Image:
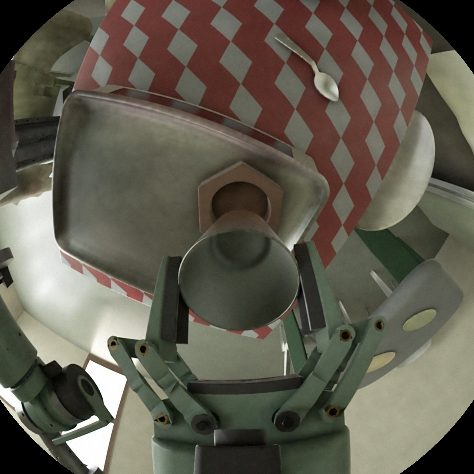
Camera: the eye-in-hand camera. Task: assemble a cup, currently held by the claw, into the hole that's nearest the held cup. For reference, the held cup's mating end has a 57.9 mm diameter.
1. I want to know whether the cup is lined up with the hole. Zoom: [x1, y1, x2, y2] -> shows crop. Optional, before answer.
[140, 150, 340, 350]
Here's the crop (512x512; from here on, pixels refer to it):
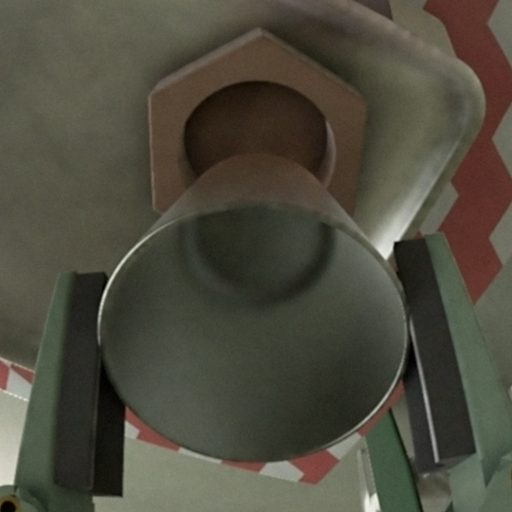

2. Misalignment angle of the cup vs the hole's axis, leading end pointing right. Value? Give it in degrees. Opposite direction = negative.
1

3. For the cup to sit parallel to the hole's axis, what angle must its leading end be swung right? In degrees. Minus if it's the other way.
-1

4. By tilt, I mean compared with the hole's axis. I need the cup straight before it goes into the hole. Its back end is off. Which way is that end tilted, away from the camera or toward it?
Toward the camera.

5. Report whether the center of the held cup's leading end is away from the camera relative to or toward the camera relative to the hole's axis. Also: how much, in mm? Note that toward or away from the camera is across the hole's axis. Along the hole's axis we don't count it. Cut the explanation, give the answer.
17 mm away

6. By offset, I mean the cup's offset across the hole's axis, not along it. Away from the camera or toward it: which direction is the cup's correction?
Toward the camera.

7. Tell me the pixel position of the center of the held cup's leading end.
(257, 230)

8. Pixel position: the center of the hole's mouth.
(256, 158)

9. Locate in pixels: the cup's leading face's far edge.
(259, 299)

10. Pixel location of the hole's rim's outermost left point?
(177, 161)

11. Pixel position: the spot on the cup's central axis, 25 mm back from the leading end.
(256, 259)

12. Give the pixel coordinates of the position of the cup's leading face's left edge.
(179, 232)

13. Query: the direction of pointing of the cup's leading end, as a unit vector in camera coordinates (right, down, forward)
[0.03, -0.34, 0.94]

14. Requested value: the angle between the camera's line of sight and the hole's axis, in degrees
21

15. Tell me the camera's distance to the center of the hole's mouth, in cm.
19.1 cm

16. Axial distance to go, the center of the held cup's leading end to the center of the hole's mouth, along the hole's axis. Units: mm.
25 mm

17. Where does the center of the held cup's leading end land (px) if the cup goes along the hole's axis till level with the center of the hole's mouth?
(256, 198)

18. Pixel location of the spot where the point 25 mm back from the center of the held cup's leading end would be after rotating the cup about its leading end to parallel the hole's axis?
(258, 270)

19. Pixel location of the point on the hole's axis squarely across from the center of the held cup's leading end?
(257, 185)
